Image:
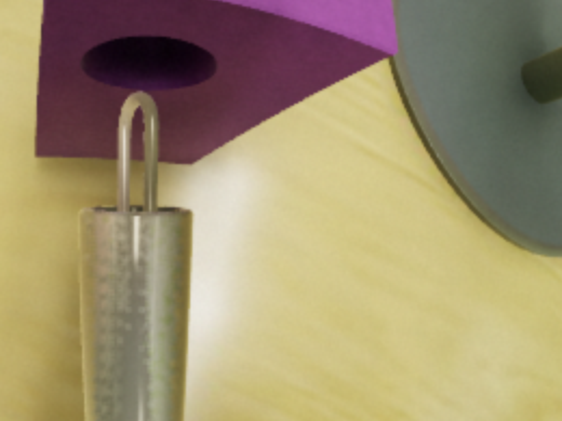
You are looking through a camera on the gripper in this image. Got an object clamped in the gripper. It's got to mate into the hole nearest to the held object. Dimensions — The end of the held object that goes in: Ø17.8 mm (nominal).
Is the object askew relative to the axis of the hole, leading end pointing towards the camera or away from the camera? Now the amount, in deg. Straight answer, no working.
towards, 11°
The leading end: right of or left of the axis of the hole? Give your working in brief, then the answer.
Leading end at x=137, y=91, hole at x=149, y=66
Gap along the axis ≈ 4.7 mm
Pushed straight in, it lands at x=138, y=65
Its miss has a component of 10.3 px left
Scale that way ≈ 6.58 px/mm
Offset = 10.3 / 6.58 = 1.6 mm
So: left
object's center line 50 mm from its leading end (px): x=135, y=392
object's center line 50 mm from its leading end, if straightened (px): x=130, y=414
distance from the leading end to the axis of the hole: 1.6 mm
